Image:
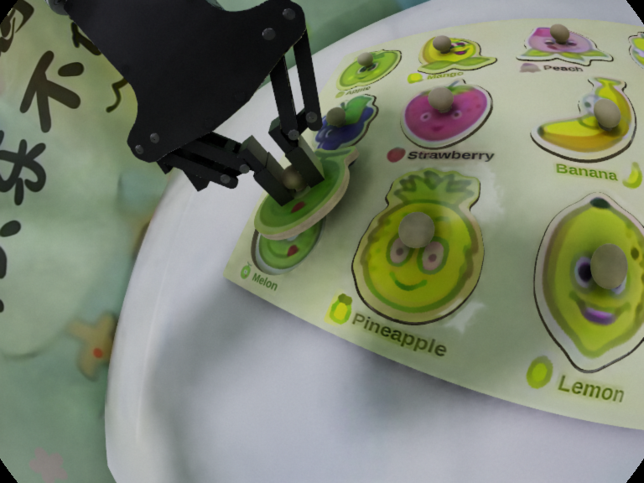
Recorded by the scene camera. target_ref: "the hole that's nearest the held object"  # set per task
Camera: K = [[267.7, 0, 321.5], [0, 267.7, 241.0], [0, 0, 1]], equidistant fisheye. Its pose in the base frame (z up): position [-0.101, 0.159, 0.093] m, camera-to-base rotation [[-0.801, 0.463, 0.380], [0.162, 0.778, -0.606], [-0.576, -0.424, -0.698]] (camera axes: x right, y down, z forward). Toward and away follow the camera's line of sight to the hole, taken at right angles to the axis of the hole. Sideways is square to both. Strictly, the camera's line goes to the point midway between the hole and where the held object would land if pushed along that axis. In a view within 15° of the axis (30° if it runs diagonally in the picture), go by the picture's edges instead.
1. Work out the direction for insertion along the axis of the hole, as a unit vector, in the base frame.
[0.00, 0.00, -1.00]

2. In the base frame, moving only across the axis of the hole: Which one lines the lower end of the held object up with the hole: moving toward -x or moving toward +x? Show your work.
Move toward the bottom of the picture ≈ 18.2 mm, along [0.88, 0.47, 0.00]
Move further from the camera ≈ 11.4 mm, along [0.47, -0.88, 0.00]
x: 18.2 × 0.88 + 11.4 × 0.47 = 21.4 mm
So: +x

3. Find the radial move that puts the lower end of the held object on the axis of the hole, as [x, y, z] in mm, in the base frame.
[21.4, -1.5, 0.0]

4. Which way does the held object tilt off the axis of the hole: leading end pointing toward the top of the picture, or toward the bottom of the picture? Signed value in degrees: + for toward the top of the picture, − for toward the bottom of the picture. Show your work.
Leading end at [307, 188]
10 mm back along its center line: [295, 173]
If it were straight, that would be at [294, 176]
The difference has a component of 3.4 px toward the top of the picture
At about 2.13 px/mm, that's 3.4 / 2.13 = 1.6 mm
Its tail end leans asin(1.6 / 10) = 9° that way, so its leading end points toward the bottom of the picture
So: -9

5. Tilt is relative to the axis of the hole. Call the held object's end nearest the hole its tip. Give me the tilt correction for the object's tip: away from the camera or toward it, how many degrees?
Away from the camera, 9°

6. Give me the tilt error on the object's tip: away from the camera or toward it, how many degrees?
Toward the camera, 9°

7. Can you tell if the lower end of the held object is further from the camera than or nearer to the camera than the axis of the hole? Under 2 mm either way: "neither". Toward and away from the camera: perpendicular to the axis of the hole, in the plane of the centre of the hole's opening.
nearer

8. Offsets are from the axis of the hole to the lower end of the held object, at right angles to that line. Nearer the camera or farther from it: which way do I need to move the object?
Farther from it.

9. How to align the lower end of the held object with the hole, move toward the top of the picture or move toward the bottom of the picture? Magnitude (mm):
down, 18.2 mm

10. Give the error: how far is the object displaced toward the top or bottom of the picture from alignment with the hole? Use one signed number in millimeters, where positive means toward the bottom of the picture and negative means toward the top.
-18.2 mm
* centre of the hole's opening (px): [289, 219]
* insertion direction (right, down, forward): [0.58, 0.42, 0.70]
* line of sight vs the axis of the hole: 54°
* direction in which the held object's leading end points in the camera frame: [0.54, 0.61, 0.58]
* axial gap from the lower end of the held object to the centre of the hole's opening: 11.3 mm
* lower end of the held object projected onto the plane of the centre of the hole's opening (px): [320, 200]
